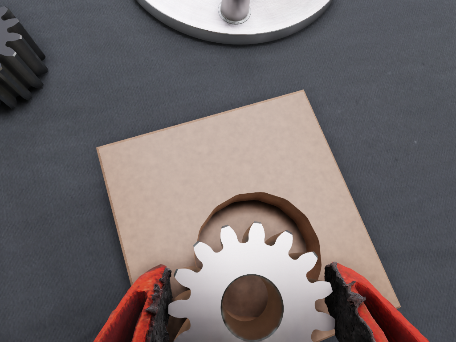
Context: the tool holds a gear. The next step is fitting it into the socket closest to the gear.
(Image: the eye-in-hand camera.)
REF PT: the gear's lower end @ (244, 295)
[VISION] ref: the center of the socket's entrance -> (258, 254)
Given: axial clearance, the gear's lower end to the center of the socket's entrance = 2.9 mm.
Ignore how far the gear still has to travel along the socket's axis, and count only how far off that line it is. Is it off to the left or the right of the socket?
left
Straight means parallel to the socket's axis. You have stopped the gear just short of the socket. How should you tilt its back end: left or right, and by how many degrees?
Right, 3°
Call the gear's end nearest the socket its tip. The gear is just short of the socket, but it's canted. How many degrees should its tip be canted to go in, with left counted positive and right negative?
+3°
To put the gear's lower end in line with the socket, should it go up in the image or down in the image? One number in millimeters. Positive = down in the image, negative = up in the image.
-13.0
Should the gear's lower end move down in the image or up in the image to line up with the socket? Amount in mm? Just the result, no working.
Up, 13.0 mm
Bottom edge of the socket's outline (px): (260, 324)
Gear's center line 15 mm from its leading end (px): (248, 301)
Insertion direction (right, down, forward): [-0.08, 0.28, 0.96]
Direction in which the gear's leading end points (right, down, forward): [-0.02, 0.26, 0.96]
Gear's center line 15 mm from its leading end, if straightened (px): (251, 300)
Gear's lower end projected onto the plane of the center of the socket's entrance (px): (243, 294)
